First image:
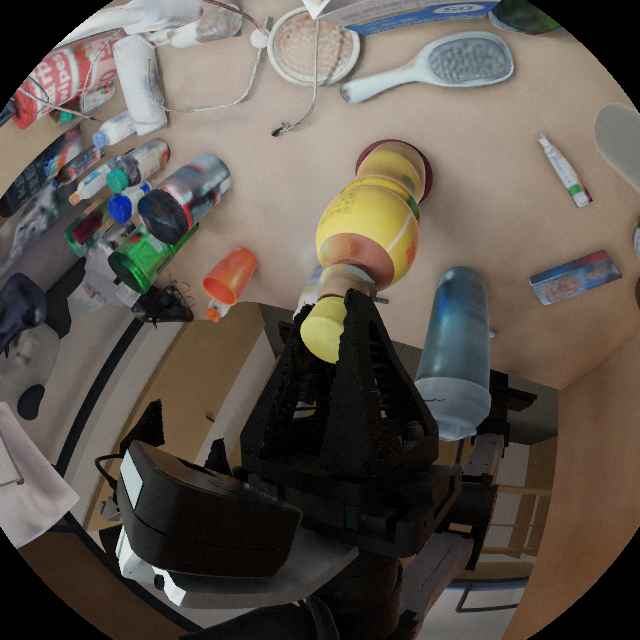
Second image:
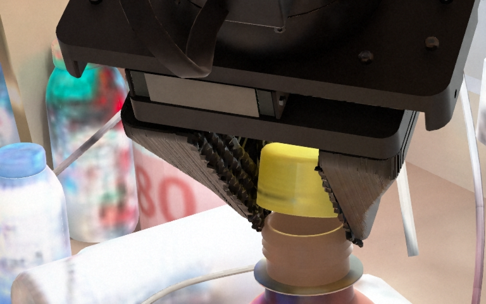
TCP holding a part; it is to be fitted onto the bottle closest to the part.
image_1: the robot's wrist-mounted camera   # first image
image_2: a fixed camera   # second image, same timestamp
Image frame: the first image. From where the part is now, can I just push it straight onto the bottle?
No. Swing the part's rear end 8° right and 11° to the far side, pivoting on its leading end. Move the part 3.3 mm left. Then push it straight on.
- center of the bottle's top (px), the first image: (338, 309)
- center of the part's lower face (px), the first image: (340, 321)
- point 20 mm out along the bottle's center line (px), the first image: (325, 340)
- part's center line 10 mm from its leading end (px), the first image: (332, 333)
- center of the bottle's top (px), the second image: (306, 220)
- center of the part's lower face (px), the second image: (307, 206)
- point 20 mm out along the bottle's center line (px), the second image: (304, 157)
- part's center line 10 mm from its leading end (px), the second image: (310, 172)
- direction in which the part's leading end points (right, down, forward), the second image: [-0.07, 0.98, 0.17]
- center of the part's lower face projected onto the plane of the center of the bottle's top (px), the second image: (308, 224)
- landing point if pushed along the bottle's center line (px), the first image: (344, 312)
